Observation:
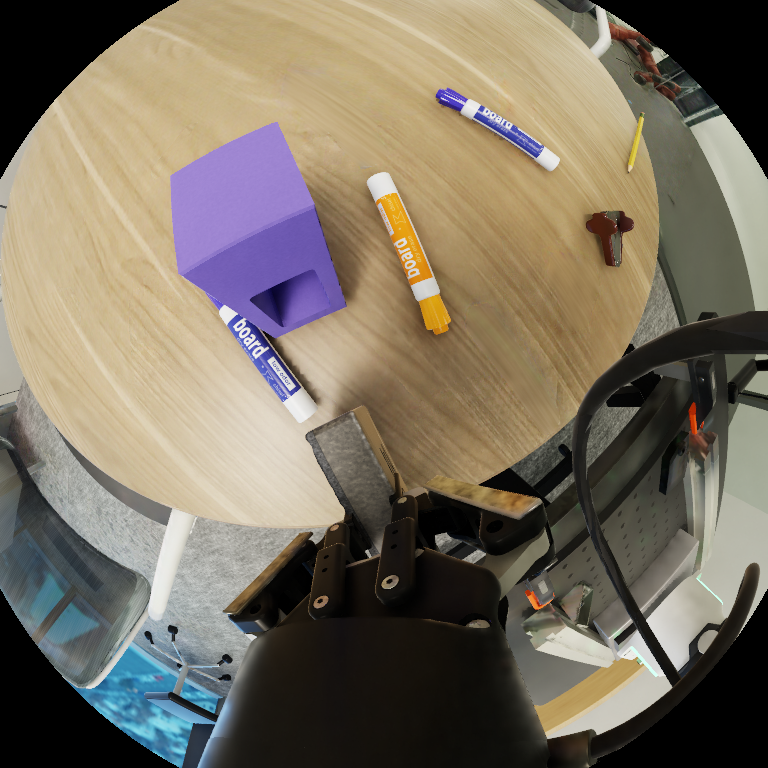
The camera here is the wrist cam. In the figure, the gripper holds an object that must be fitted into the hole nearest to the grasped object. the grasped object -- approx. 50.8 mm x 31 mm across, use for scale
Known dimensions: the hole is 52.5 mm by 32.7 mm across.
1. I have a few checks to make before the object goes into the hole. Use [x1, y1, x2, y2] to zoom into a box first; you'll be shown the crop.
[130, 200, 560, 630]
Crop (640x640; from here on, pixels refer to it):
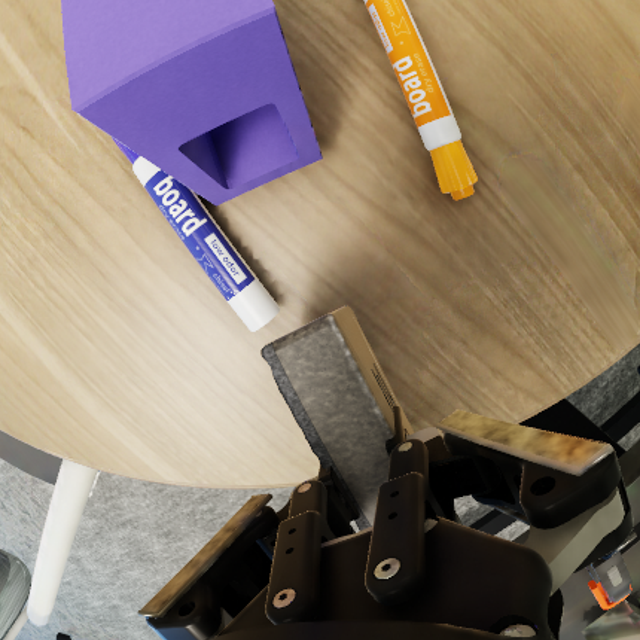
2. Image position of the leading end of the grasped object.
[308, 323]
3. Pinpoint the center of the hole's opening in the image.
[246, 152]
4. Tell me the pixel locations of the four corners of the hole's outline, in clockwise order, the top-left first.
[174, 147], [274, 100], [301, 158], [227, 191]
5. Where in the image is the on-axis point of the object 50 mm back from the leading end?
[364, 432]
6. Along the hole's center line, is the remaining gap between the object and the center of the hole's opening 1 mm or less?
no
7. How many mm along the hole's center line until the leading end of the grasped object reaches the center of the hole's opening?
61.4 mm
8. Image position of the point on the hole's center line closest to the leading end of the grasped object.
[312, 319]
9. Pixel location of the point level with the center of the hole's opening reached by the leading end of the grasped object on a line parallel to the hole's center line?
[253, 186]
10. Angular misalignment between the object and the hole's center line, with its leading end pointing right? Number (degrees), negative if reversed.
-3
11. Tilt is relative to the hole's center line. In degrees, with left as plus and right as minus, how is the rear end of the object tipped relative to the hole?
-3°
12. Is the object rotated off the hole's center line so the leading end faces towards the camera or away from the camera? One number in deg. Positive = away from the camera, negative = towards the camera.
-1
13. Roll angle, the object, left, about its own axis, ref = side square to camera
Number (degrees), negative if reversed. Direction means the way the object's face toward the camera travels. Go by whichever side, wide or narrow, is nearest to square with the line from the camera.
13
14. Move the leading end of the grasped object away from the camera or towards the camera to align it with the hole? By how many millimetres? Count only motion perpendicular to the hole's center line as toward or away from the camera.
towards, 34.6 mm
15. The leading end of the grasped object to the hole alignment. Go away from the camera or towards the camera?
towards
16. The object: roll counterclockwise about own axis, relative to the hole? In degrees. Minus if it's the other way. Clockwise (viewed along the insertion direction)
5
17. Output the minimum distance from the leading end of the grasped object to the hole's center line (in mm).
34.7 mm
